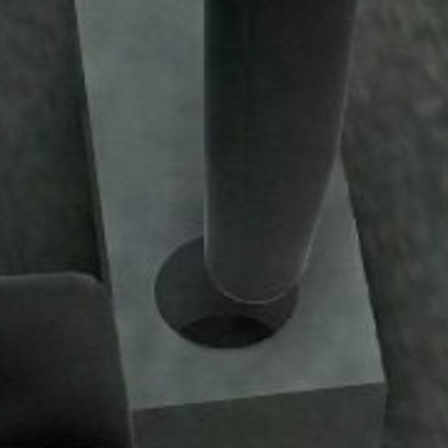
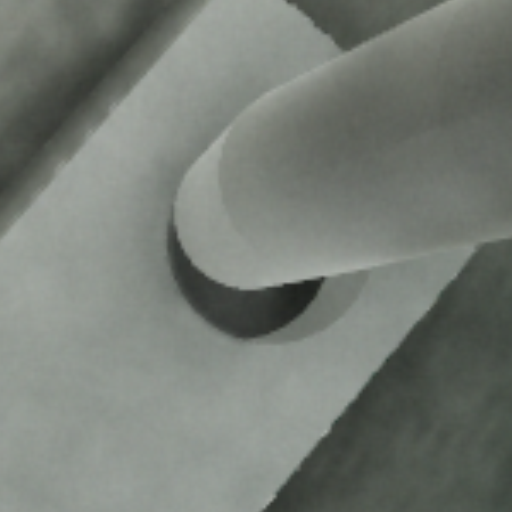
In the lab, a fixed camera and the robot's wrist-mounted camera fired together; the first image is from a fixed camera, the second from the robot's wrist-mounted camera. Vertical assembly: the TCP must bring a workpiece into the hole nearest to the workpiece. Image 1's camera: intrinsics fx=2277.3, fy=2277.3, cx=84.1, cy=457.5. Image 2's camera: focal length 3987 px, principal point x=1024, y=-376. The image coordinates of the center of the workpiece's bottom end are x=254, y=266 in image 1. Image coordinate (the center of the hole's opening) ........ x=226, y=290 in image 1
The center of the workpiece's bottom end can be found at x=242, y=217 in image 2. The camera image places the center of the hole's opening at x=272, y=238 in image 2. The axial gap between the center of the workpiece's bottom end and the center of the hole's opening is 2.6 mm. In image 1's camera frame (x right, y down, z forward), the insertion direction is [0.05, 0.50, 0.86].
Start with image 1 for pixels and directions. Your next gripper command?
Swing the workpiece's rear end 2.8 deg left and 5.9 deg farther from the camera, pivoting on its leading end. Move the workpiece 2.5 mm left. Then push it straight in.
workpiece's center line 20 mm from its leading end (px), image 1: x=268, y=153
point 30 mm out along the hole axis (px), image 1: x=227, y=85
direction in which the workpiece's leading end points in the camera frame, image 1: [0.01, 0.41, 0.91]
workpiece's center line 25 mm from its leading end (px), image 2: x=338, y=166
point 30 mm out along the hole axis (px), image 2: x=368, y=234
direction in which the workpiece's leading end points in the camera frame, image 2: [-0.40, 0.25, 0.88]
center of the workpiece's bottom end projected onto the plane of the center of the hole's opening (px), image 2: x=235, y=218
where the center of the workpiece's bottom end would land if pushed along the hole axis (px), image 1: x=253, y=282
